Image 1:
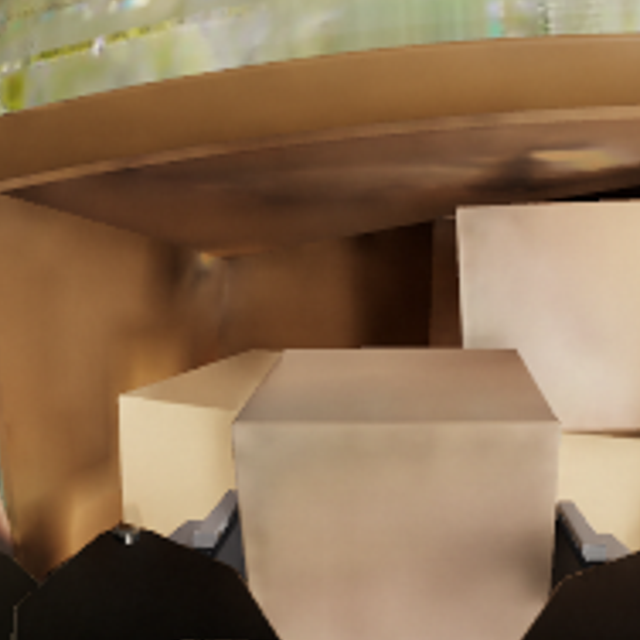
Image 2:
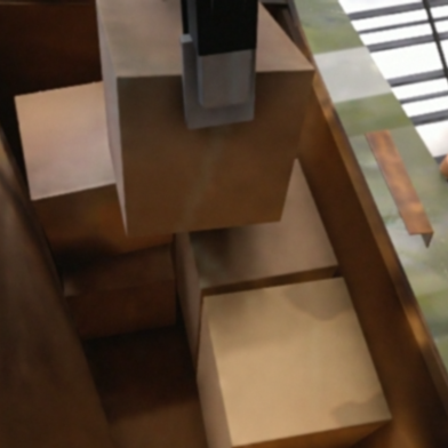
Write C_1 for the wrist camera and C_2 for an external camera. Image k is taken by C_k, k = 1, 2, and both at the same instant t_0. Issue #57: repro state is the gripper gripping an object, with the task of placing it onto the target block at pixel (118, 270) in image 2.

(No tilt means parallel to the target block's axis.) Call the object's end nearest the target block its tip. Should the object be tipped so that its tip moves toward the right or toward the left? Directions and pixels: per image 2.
Its tip should move toward the right.

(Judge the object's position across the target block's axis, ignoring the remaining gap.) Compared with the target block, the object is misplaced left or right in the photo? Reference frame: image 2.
Right

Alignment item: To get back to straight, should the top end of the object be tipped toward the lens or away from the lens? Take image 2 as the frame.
The top end should be tipped 14.6° toward the lens.

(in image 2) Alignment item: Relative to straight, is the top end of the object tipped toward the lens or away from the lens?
The top end is tipped 14.6° away from the lens.

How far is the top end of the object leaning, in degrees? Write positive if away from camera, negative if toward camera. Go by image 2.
+14.6°
